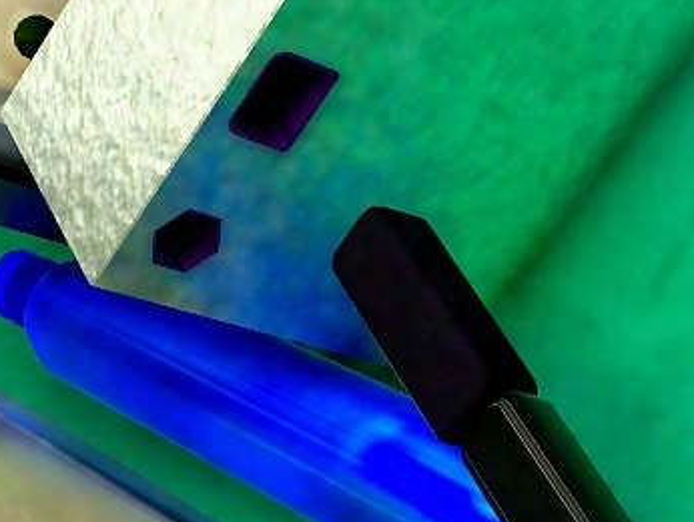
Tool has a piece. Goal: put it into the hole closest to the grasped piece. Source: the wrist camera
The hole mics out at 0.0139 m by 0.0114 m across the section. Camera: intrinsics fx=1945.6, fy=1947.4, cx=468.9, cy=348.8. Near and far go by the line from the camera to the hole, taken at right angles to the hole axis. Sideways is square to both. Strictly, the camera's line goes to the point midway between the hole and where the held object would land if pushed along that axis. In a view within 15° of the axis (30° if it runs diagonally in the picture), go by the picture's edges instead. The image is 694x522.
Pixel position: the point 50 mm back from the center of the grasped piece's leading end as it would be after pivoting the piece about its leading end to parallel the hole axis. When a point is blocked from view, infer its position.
(537, 478)
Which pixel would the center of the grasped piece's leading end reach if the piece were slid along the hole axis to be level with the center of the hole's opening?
(286, 112)
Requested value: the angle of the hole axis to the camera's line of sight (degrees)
42°
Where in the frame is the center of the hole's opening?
(282, 101)
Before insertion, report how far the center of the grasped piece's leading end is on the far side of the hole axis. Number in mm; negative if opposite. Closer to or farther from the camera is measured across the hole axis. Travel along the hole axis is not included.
2
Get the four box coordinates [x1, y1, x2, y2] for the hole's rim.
[228, 52, 336, 148]
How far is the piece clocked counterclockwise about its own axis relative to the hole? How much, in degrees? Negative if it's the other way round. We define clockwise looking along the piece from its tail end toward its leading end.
2
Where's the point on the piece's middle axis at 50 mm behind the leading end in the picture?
(536, 490)
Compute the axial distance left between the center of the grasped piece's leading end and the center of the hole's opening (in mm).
30 mm
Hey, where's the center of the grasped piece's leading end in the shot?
(370, 235)
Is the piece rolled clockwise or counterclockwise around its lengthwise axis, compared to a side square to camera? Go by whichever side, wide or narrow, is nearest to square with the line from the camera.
Counterclockwise
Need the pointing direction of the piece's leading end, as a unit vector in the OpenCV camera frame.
[-0.44, -0.67, 0.59]
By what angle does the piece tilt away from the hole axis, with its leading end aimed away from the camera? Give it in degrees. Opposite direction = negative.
-2
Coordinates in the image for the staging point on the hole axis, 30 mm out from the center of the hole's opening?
(365, 222)
